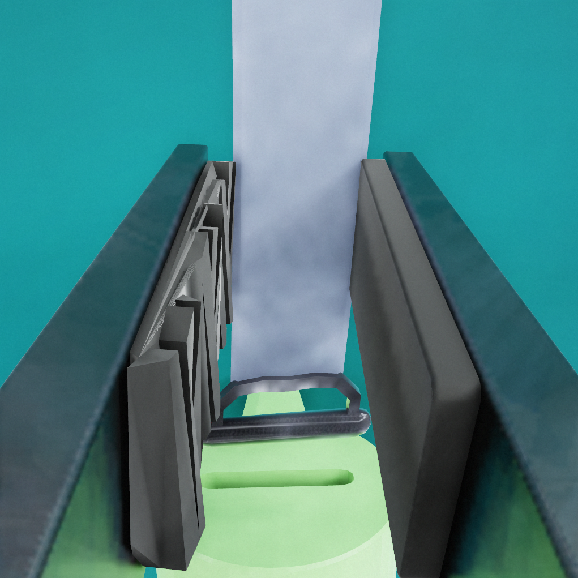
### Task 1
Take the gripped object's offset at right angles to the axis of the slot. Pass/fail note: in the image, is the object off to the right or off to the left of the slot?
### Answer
Off to the right
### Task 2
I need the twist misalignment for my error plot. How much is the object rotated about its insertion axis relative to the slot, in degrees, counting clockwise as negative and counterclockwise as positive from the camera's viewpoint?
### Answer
4°
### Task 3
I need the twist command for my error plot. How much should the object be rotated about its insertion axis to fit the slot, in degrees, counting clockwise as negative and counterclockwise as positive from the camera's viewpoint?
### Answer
-4°
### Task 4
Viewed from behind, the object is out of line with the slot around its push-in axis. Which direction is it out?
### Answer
Counterclockwise
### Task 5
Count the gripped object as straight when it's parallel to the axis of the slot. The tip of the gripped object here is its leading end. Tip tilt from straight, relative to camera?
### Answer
10° away from the camera.
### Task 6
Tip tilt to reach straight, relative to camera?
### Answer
10° toward the camera.
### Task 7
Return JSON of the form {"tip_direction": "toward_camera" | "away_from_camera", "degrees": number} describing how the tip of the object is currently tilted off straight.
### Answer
{"tip_direction": "away_from_camera", "degrees": 10}
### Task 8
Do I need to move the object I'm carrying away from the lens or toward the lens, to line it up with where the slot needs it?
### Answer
I need to move it away from the lens.
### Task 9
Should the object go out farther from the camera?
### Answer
Yes
